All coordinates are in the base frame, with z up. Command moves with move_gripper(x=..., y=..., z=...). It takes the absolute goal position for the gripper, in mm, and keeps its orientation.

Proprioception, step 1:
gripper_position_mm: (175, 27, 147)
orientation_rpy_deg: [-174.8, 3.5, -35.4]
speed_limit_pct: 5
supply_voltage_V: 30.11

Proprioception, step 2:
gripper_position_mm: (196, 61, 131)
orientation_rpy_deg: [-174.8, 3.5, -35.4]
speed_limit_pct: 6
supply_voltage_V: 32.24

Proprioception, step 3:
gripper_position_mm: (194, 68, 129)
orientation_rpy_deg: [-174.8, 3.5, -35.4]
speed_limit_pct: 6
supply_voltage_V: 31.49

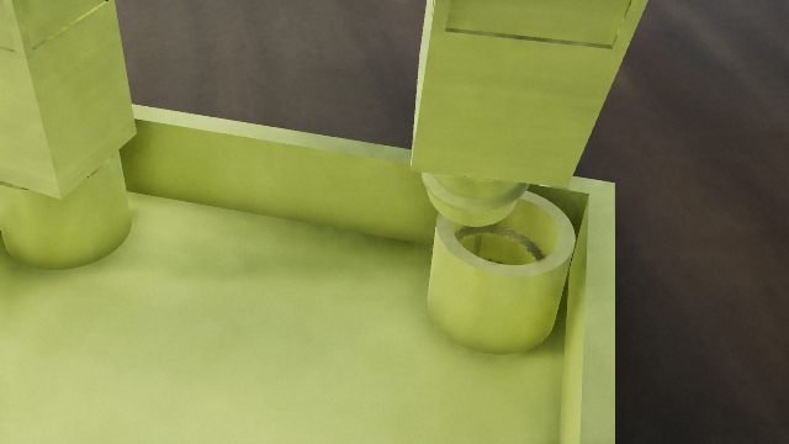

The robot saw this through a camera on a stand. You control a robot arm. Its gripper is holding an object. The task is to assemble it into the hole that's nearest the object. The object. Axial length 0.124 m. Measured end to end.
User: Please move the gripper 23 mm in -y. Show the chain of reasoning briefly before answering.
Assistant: Now at (194, 68, 129)
Move by (0, -23, 0)
x: 194 + 0 = 194
y: 68 - 23 = 45
z: 129 + 0 = 129
So: move_gripper(x=194, y=45, z=129)
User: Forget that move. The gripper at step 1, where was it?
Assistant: (175, 27, 147)
